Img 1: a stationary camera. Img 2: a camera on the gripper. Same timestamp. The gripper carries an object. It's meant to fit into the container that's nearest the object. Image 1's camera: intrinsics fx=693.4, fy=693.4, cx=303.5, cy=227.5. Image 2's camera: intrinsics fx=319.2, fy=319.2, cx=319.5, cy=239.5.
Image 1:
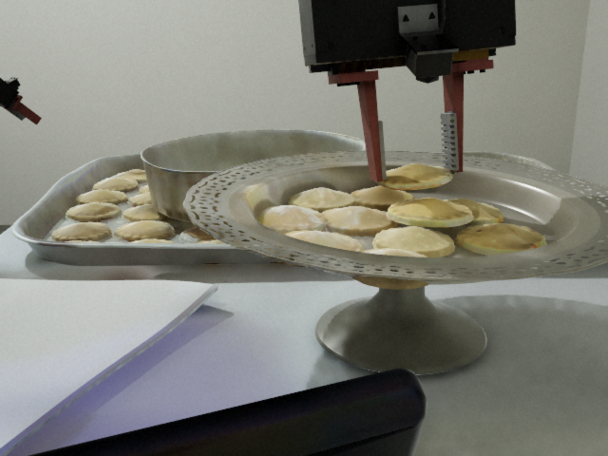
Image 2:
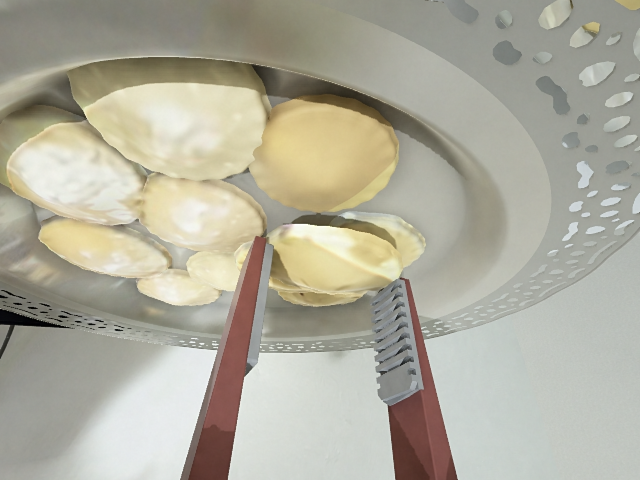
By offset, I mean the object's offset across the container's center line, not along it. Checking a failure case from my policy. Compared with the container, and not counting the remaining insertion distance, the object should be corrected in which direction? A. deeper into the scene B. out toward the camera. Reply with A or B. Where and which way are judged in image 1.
B
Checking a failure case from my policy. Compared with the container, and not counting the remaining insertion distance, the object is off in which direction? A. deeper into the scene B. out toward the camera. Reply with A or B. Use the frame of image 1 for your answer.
A
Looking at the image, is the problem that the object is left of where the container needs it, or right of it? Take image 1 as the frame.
It's right of it.
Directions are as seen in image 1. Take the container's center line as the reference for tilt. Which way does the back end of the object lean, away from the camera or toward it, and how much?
Toward the camera, 2.2 degrees.
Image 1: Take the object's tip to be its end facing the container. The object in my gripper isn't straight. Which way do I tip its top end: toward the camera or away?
Away from the camera.
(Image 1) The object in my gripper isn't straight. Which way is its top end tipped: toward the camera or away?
Toward the camera.
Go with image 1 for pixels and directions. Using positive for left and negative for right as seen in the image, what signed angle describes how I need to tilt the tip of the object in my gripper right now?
3.8°
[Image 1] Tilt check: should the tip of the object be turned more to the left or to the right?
left
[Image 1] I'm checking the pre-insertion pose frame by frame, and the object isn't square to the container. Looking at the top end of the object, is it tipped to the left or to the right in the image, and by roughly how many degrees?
To the left, about 3.8°
